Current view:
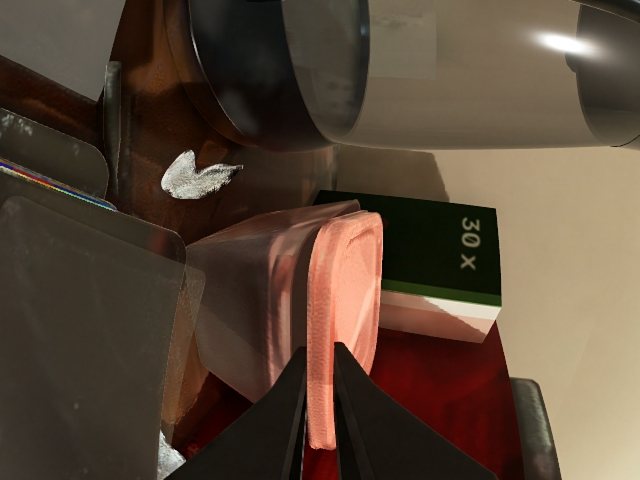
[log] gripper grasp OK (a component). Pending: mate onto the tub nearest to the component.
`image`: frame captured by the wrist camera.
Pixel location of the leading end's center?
(346, 318)

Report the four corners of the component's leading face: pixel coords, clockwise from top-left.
(307, 225), (370, 208), (363, 357), (308, 467)

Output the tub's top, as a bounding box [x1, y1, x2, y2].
[288, 193, 362, 446]

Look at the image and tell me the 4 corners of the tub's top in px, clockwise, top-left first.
(288, 244), (362, 193), (351, 334), (292, 446)

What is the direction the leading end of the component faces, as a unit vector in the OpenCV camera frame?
[-0.94, -0.06, 0.33]

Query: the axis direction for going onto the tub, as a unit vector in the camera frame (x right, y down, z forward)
[-0.94, -0.13, 0.31]

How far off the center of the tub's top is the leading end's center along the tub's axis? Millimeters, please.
6.8 mm

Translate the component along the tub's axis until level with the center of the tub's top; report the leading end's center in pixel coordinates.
(333, 316)

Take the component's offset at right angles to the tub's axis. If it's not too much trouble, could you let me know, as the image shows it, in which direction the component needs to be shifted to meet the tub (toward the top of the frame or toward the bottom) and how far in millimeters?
Toward the top of the frame, 3.8 mm

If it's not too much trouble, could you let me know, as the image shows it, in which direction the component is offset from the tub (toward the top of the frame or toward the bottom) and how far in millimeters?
Toward the bottom of the frame, 3.8 mm

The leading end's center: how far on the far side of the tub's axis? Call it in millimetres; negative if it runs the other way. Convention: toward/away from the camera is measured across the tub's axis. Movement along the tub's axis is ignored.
5.7

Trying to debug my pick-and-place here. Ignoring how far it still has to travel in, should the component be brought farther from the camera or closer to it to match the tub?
Closer

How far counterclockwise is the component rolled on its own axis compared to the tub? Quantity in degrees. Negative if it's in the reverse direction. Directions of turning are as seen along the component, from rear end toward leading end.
-8.2

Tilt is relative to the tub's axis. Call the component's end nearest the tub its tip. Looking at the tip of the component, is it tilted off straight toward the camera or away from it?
Away

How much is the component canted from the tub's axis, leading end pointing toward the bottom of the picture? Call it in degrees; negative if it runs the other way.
3.9

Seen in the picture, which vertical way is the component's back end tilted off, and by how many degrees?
Up, 3.9°

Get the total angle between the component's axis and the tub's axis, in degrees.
4.3 degrees
